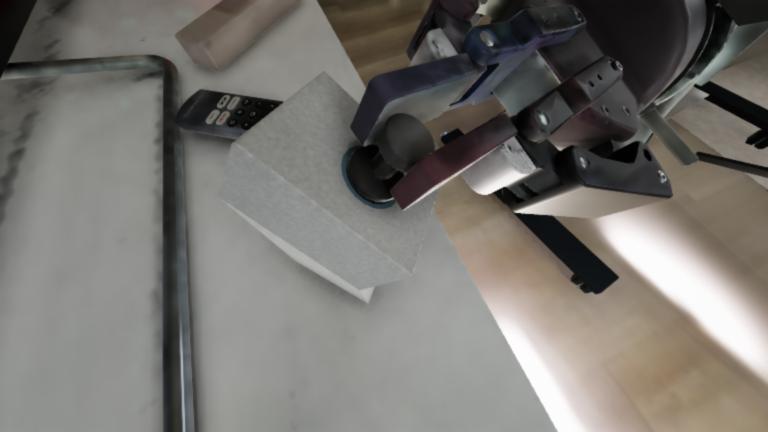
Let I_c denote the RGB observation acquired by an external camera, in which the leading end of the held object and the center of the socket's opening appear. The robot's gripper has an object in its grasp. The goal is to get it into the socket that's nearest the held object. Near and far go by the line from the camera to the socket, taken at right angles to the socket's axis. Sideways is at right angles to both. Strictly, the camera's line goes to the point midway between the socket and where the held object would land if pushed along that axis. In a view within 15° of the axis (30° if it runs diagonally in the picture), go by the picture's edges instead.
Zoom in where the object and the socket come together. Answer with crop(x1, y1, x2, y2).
crop(330, 100, 480, 250)
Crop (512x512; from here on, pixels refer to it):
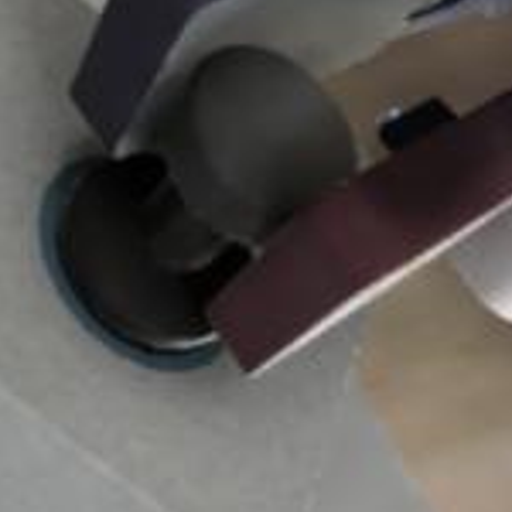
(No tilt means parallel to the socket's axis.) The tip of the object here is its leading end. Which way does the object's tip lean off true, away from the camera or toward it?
Away
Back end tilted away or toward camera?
toward
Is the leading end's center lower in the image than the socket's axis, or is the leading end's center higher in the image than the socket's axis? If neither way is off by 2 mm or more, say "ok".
ok
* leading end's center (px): [153, 256]
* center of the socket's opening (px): [147, 260]
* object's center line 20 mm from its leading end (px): [266, 143]
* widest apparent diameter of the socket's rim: 211 px
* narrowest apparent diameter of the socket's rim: 145 px
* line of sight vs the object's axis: 39°
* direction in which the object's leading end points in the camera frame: [-0.47, 0.31, 0.82]
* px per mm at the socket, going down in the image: 10.2
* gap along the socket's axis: 1.5 mm
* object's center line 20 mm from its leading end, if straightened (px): [291, 140]
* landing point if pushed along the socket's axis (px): [144, 262]
